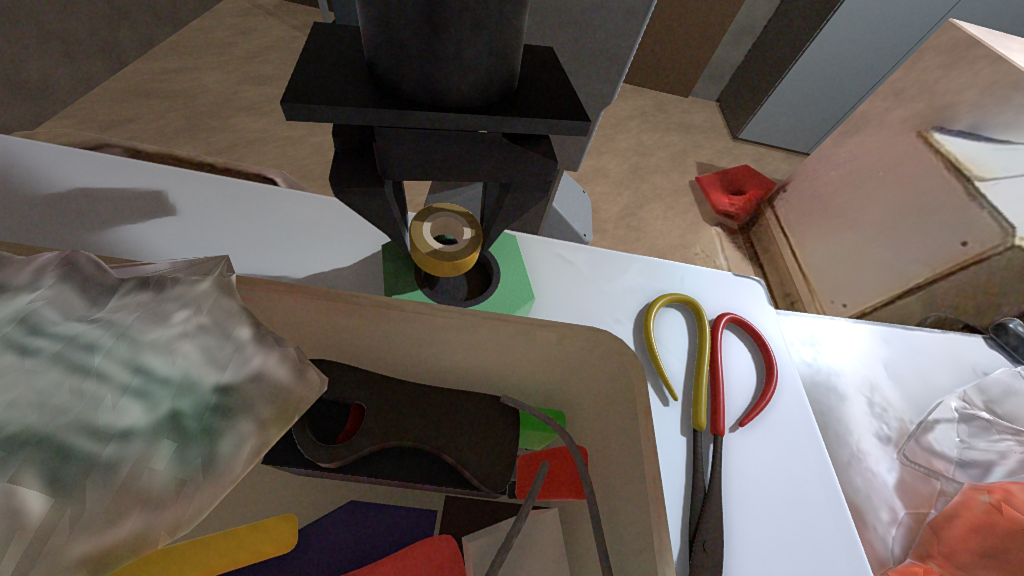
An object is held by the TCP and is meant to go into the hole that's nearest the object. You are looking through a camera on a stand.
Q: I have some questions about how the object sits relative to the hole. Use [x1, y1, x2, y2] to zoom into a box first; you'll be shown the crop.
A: [360, 160, 520, 320]
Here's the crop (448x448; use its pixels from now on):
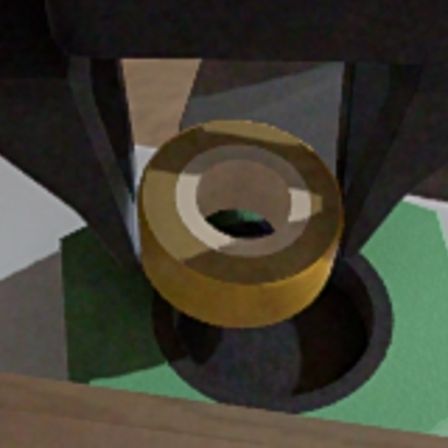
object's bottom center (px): (237, 245)
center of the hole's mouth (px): (275, 311)
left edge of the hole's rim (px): (172, 305)
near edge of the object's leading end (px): (231, 330)
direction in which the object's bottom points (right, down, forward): [-0.25, 0.43, 0.87]
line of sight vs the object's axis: 32°
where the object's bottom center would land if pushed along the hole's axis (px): (236, 261)
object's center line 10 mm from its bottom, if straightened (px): (237, 216)
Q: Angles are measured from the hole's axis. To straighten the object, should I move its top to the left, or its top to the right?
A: Top to the left
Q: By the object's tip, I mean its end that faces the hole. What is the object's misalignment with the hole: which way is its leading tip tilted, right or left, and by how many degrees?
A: Left, 4 degrees
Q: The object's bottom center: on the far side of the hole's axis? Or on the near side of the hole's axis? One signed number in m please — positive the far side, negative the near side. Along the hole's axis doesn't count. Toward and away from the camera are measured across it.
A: 0.013
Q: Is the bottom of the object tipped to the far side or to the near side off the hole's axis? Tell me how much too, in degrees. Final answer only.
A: 7° to the far side
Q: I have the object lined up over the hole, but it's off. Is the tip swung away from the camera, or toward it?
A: Away from the camera.
